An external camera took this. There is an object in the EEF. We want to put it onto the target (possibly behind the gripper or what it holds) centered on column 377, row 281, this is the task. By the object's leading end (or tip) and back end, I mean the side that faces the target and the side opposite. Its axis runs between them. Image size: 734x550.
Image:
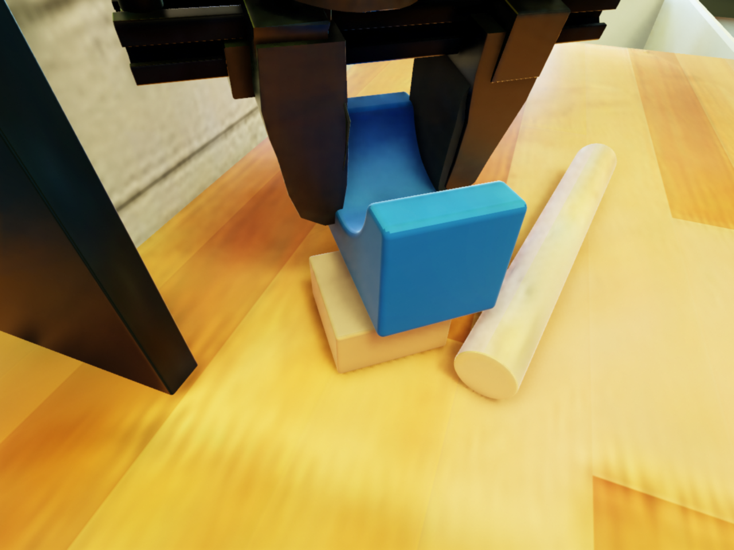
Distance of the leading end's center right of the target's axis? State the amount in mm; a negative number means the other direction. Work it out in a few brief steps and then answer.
Leading end at [391, 244], target at [377, 281]
Gap along the axis ≈ 1.7 mm
Pushed straight on, it lands at [390, 249]
Its miss has a component of 11.6 px right
Scale that way ≈ 3.79 px/mm
Offset = 11.6 / 3.79 = 3.1 mm
Answer: 3.1
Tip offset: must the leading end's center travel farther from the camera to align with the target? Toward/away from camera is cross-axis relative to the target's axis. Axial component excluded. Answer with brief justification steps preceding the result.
Leading end at [391, 244], target at [377, 281]
Gap along the axis ≈ 1.7 mm
Pushed straight on, it lands at [390, 249]
Its miss has a component of 33.1 px farther from the camera
Scale that way ≈ 2.55 px/mm
Offset = 33.1 / 2.55 = 13.0 mm
Answer: No
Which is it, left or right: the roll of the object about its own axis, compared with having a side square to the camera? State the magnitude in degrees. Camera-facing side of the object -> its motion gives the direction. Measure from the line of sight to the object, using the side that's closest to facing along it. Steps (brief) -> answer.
Across its leading end, its midline runs from [339, 254] to [438, 234]
Square to the camera, that would run from [338, 240] to [444, 247]
So it's rolled about 24° right
Answer: Right, 24 deg
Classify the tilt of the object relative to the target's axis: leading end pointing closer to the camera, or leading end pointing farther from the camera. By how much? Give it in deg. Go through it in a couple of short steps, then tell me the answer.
If it were straight, the object would be seen about 50° from end-on
It's seen about 51° from end-on
Its back end leans 51 - 50 = 1° farther from the camera, so its leading end points closer to the camera
Answer: Closer, 1 deg
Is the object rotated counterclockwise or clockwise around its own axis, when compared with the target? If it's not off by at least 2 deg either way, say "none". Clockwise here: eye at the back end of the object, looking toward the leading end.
none
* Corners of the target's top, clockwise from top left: [307, 256], [407, 235], [456, 310], [337, 341]
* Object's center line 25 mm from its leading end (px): [396, 160]
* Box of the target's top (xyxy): [307, 235, 456, 341]
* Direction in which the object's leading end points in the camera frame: [-0.02, 0.73, 0.69]
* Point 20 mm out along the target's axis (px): [379, 217]
